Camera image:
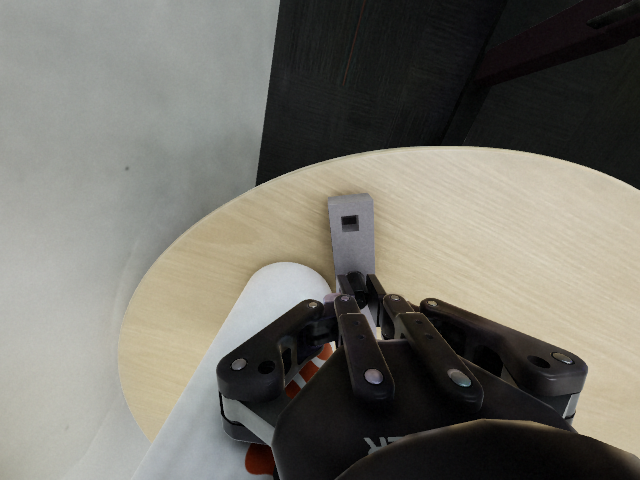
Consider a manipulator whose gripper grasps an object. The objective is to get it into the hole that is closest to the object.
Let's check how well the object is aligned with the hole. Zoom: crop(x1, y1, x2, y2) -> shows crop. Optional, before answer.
crop(310, 230, 410, 330)
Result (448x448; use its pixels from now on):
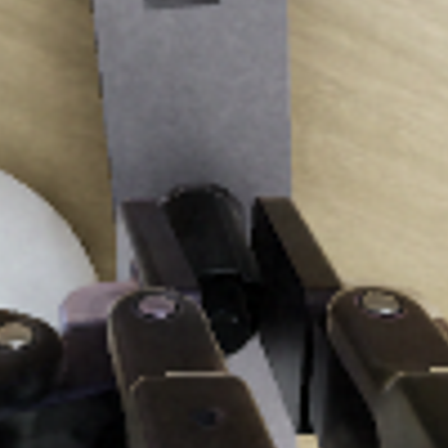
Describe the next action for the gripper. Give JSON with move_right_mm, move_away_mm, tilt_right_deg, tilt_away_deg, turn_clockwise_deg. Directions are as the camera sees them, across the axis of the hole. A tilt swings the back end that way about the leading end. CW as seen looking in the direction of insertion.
{"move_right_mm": 0.5, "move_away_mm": 4.0, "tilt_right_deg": -2, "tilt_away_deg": -7, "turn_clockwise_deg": 0}
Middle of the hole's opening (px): [197, 224]
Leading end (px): [194, 222]
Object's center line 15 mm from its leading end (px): [207, 280]
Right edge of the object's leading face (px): [237, 214]
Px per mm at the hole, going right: 5.3
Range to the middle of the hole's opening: 18.9 cm
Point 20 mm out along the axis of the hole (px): [209, 290]
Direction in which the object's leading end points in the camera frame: [-0.02, -0.50, 0.87]
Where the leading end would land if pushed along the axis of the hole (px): [191, 206]
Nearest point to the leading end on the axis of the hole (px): [200, 239]
